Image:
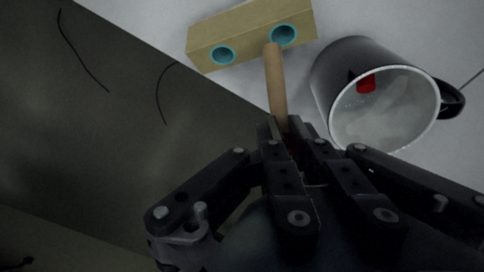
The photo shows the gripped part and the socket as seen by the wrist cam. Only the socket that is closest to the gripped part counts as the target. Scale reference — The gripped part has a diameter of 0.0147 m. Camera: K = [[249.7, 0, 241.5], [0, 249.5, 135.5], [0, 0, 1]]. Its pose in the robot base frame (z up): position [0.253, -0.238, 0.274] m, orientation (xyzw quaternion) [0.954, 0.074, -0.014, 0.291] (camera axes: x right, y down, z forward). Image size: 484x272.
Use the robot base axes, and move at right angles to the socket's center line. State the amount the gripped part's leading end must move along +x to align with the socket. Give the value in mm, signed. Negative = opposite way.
9.8
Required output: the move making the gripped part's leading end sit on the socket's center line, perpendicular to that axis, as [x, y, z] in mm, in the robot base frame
[9.8, 1.4, -0.7]
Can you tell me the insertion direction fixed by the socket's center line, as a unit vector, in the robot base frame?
[-0.13, 0.46, -0.88]
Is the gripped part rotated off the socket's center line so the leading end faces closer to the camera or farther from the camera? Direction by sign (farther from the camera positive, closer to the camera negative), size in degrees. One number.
-6
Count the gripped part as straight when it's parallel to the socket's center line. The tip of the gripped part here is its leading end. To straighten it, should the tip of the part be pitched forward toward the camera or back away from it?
The tip should be pitched back away from the camera.
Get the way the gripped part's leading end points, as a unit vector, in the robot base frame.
[-0.18, 0.54, -0.82]
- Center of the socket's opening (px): (282, 35)
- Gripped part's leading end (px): (271, 49)
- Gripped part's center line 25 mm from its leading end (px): (274, 75)
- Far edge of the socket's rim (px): (283, 44)
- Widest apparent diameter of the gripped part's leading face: 19 px
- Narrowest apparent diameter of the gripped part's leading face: 13 px
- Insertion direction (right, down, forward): [-0.01, -0.88, 0.48]
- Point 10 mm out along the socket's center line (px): (283, 44)
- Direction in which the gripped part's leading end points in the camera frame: [-0.04, -0.92, 0.38]
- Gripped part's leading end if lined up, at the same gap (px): (284, 49)
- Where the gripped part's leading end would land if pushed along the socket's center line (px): (270, 35)
